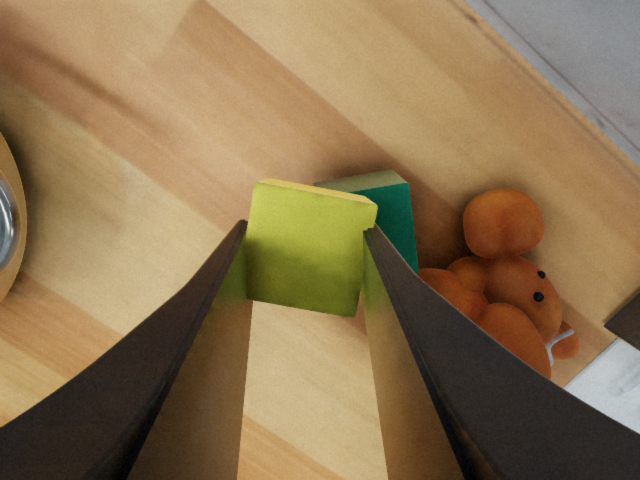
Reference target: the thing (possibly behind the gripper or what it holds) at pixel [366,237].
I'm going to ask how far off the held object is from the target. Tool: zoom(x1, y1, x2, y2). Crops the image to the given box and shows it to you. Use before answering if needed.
zoom(140, 40, 490, 390)
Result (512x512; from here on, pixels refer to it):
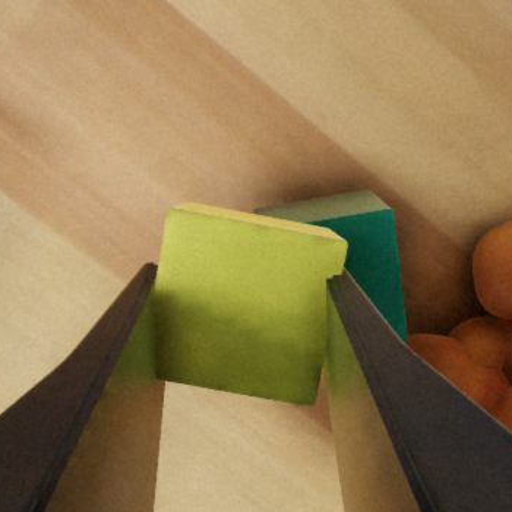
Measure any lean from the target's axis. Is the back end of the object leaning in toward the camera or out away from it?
toward
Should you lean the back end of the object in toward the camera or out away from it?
away
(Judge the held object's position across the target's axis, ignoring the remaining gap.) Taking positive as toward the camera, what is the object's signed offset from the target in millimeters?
+5.2 mm
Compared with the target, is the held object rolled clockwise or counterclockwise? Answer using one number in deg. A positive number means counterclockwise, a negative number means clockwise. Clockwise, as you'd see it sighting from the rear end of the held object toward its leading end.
-20
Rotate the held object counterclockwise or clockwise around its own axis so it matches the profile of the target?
counterclockwise
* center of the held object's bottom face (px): (246, 283)
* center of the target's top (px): (332, 289)
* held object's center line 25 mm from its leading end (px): (243, 305)
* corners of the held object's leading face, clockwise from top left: (186, 201), (330, 228), (303, 362), (163, 337)
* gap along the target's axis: 3.1 mm
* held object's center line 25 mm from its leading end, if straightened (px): (244, 323)
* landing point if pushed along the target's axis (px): (246, 279)
